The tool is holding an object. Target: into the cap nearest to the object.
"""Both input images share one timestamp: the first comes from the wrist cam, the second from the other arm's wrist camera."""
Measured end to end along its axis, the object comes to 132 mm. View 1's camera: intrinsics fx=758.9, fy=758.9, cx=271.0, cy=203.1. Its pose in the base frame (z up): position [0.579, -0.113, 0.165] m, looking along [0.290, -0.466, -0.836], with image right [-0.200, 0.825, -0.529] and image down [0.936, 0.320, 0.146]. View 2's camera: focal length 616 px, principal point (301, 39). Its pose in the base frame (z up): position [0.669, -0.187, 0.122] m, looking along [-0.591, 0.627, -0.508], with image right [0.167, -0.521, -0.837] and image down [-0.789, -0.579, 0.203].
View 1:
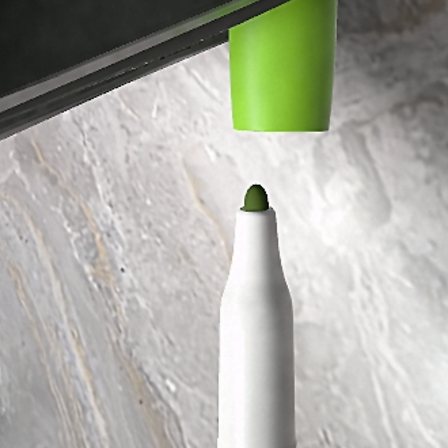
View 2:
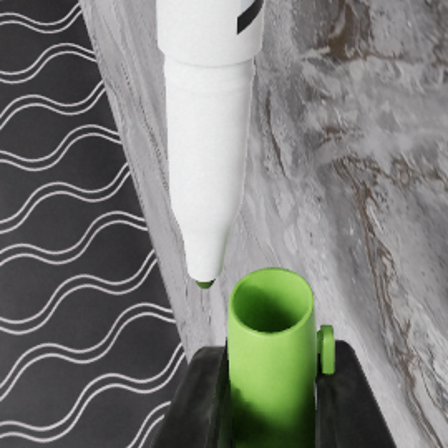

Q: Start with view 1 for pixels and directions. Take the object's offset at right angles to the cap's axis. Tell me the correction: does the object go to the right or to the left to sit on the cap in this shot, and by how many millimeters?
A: To the right, 2.6 millimeters
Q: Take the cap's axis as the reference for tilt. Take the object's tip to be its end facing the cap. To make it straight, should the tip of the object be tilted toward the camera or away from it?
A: The tip should be tilted 5° away from the camera.
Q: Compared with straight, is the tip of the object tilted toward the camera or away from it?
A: The tip is tilted 5° toward the camera.
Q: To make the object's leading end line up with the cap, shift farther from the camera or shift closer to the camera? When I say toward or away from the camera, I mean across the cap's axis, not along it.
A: farther
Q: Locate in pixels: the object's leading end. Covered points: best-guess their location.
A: (256, 183)
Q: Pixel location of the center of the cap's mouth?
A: (281, 129)
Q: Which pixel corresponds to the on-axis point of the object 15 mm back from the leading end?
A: (256, 319)
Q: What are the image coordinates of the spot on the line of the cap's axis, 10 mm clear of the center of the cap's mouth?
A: (279, 217)
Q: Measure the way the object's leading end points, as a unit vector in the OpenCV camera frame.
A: [0.00, -0.98, -0.22]
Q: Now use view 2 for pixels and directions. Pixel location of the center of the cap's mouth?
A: (271, 299)
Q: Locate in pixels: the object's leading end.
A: (204, 286)
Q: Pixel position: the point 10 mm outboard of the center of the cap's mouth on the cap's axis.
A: (269, 240)
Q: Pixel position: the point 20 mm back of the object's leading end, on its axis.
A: (208, 148)
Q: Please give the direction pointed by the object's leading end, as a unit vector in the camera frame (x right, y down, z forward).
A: [-0.08, 0.90, 0.43]
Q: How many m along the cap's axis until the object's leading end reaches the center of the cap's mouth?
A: 0.0053 m
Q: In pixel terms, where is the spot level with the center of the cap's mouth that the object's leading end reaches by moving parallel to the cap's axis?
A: (207, 318)
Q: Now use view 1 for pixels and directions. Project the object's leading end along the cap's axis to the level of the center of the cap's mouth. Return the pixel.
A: (256, 132)
